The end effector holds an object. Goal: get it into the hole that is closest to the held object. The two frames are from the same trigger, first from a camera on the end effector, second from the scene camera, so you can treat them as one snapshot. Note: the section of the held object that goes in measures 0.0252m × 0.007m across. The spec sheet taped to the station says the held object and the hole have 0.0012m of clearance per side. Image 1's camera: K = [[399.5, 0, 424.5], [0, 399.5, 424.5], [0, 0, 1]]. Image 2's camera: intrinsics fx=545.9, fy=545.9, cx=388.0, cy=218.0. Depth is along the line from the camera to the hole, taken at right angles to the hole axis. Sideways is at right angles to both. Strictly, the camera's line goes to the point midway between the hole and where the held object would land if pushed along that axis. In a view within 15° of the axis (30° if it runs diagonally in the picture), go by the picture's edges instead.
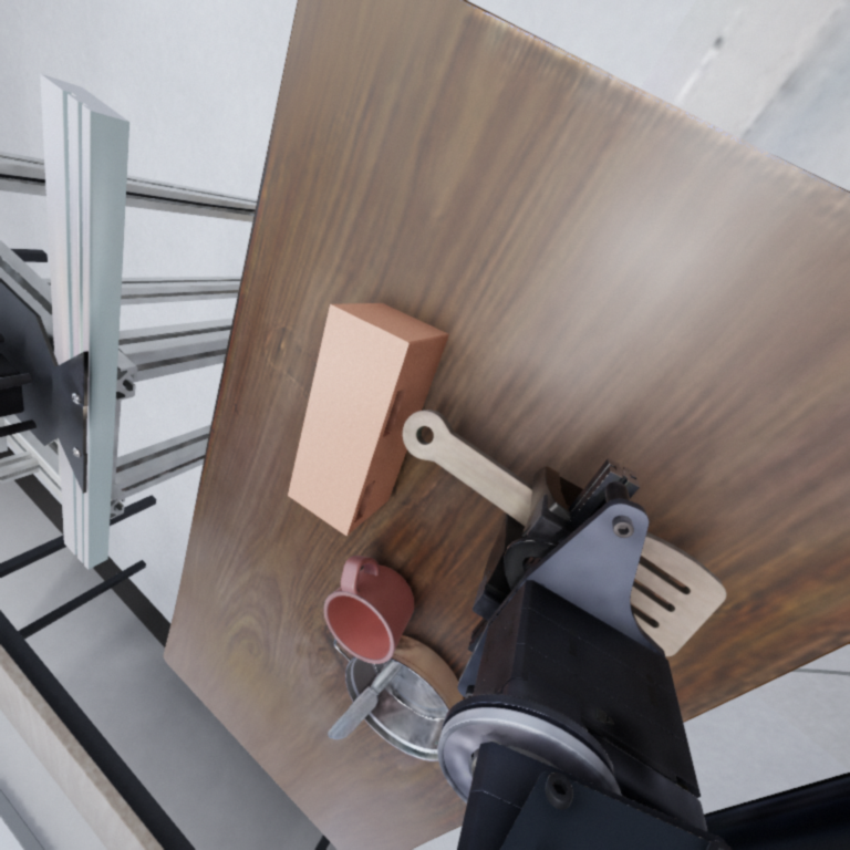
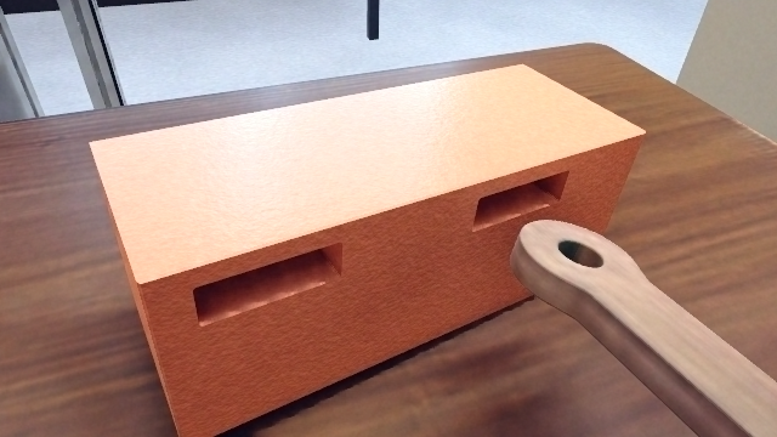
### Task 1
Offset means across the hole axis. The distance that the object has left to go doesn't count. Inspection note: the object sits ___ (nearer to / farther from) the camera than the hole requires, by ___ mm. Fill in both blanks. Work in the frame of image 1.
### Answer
Farther from, 3.9 mm

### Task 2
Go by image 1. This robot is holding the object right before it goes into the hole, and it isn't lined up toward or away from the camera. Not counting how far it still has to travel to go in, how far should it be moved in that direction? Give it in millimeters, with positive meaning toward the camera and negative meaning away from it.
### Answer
+3.9 mm

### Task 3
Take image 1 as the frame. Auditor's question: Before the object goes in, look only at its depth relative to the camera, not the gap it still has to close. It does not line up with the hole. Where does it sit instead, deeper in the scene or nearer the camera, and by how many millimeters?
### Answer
Deeper in the scene, 3.9 mm

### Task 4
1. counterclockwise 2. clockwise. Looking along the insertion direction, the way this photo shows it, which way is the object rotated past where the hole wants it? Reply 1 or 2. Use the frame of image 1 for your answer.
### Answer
2

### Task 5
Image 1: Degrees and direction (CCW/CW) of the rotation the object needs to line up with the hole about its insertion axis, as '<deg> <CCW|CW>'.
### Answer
11 CCW

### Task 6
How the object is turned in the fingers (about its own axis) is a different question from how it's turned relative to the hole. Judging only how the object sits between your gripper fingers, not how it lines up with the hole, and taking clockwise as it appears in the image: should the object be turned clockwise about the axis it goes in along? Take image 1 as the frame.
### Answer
No

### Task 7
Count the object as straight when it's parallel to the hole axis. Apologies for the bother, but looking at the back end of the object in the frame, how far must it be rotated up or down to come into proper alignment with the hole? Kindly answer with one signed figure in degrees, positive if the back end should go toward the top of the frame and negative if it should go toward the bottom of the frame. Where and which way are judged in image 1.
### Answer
+6°

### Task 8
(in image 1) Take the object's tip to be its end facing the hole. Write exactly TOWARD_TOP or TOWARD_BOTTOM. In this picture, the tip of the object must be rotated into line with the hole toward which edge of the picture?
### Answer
TOWARD_BOTTOM

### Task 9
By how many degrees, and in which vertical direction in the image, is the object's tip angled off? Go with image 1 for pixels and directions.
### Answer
6° up
